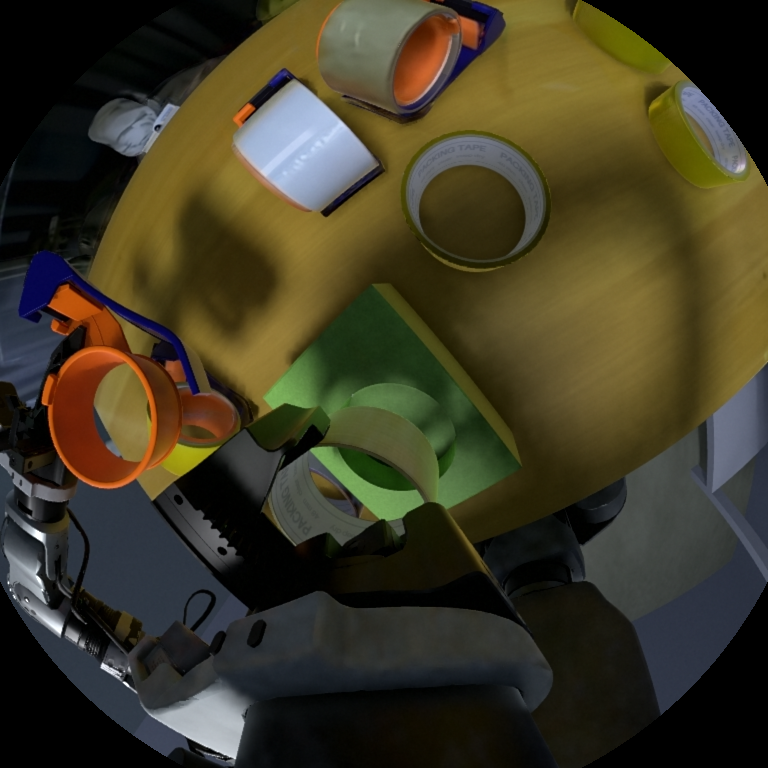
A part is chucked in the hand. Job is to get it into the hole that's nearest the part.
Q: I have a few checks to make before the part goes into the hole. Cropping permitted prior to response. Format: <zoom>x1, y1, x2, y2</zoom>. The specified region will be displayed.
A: <zoom>250, 340, 470, 560</zoom>
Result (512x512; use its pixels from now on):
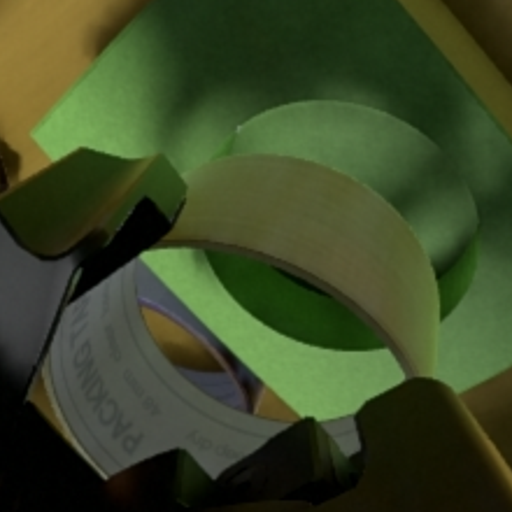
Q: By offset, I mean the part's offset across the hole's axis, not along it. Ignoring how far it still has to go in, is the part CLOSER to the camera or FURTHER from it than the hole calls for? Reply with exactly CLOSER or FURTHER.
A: FURTHER
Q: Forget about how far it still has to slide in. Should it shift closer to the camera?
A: Yes
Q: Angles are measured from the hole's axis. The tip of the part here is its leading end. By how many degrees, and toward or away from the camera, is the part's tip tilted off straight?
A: 5 degrees, away from the camera.
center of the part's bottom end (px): (276, 305)
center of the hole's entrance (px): (333, 238)
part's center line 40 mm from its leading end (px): (228, 405)
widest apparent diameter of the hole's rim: 289 px
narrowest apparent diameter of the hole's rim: 243 px
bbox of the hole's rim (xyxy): [197, 100, 479, 351]
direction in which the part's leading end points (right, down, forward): [0.19, -0.25, 0.95]
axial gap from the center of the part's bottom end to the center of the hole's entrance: 30.7 mm
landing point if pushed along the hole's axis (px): (305, 243)
